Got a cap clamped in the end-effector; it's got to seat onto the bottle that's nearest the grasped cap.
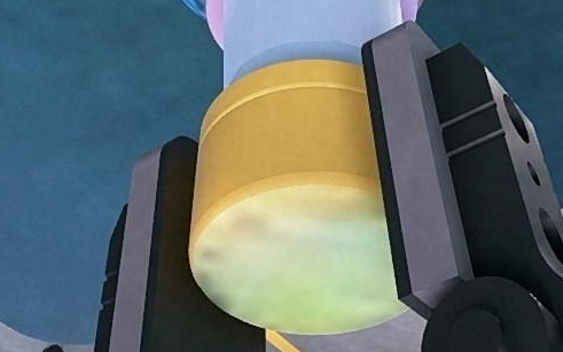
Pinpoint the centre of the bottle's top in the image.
(316, 105)
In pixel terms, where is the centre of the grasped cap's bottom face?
(314, 142)
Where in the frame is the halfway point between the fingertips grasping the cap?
(309, 157)
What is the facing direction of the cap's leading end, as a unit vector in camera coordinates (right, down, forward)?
[-0.02, -0.62, 0.79]
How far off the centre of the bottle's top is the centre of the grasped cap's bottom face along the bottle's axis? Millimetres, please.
5.0 mm
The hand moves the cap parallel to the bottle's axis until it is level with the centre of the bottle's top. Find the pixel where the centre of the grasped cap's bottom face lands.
(313, 115)
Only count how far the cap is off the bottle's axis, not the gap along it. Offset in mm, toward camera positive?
-2.1 mm
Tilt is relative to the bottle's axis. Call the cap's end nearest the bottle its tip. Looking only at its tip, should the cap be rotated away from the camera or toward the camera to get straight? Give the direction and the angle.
Toward the camera, 5.0°
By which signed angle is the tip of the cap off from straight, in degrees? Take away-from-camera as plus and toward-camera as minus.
+5.0°
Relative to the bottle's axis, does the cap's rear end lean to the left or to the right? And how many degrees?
Left, 0.9°
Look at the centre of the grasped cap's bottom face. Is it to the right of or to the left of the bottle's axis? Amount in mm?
Left, 0.4 mm
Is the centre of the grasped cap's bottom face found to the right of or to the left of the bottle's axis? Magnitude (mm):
Left, 0.4 mm
